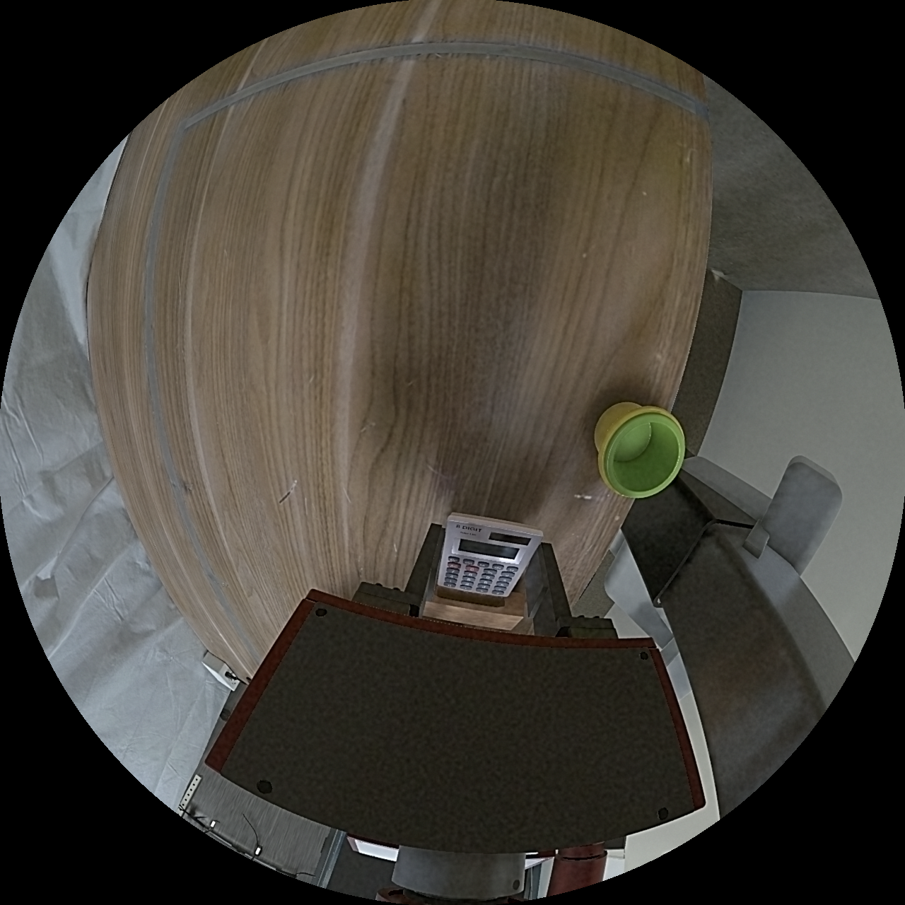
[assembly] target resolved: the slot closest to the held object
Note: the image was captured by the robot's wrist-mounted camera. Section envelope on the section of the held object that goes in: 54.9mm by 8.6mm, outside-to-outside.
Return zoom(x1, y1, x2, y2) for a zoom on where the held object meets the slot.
zoom(400, 490, 540, 630)
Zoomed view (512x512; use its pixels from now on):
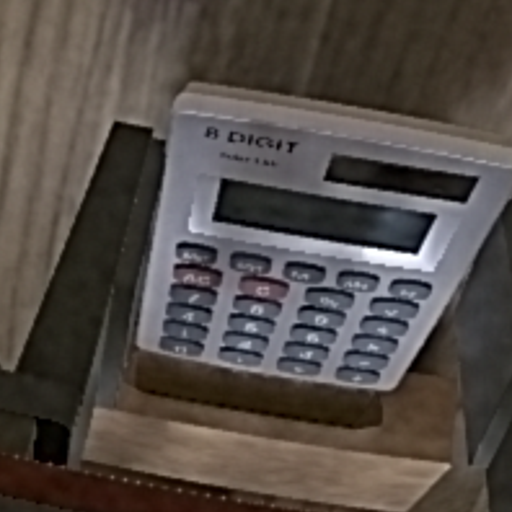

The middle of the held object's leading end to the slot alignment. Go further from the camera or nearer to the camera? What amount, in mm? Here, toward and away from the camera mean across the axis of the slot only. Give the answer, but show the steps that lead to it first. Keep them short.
Leading end at (265, 361), slot at (254, 391)
Gap along the axis ≈ 8.2 mm
Pushed straight in, it lands at (260, 375)
Its miss has a component of 17.9 px further from the camera
Scale that way ≈ 4.23 px/mm
Offset = 17.9 / 4.23 = 4.2 mm
Final answer: nearer, 4.2 mm

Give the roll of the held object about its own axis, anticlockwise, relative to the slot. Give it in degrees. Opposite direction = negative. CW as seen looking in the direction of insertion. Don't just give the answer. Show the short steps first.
Across its leading end, its midline runs from (142, 339) to (386, 380)
Matched to the slot, that would run from (143, 338) to (386, 381)
So it's rolled about 1° anticlockwise
Final answer: 1
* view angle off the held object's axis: 26°
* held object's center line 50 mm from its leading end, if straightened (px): (301, 259)
